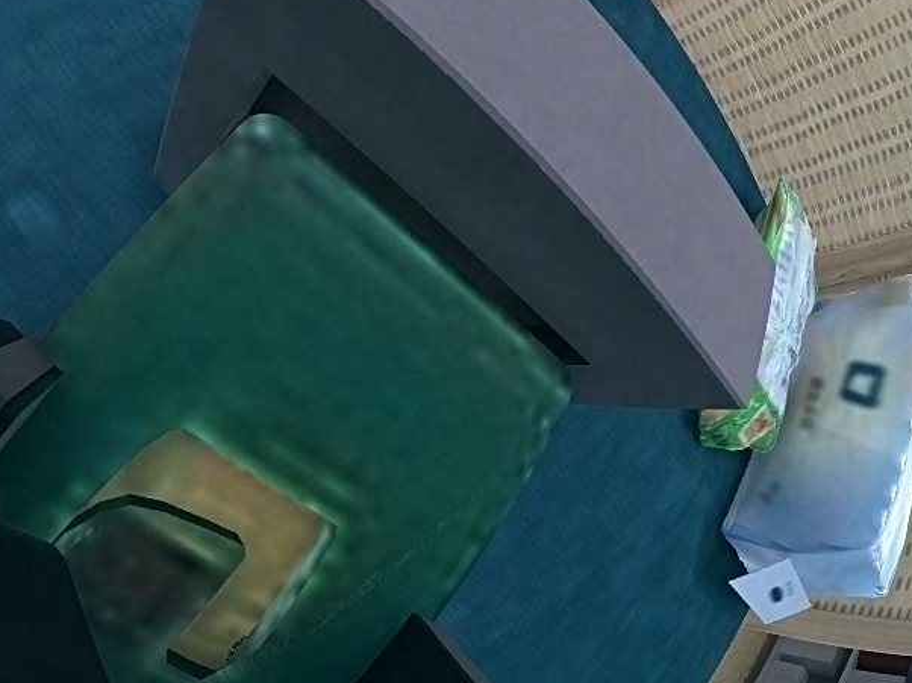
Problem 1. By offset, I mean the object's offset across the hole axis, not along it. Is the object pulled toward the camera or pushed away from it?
pushed
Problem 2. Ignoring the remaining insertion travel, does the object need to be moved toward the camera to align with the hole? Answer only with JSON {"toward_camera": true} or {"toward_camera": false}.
{"toward_camera": true}
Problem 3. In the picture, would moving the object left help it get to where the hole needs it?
Yes
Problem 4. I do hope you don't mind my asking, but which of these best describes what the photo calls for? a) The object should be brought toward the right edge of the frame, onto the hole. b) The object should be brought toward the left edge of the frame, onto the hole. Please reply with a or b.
b
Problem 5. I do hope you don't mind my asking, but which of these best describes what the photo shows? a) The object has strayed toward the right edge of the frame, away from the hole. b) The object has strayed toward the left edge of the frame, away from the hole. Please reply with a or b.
a
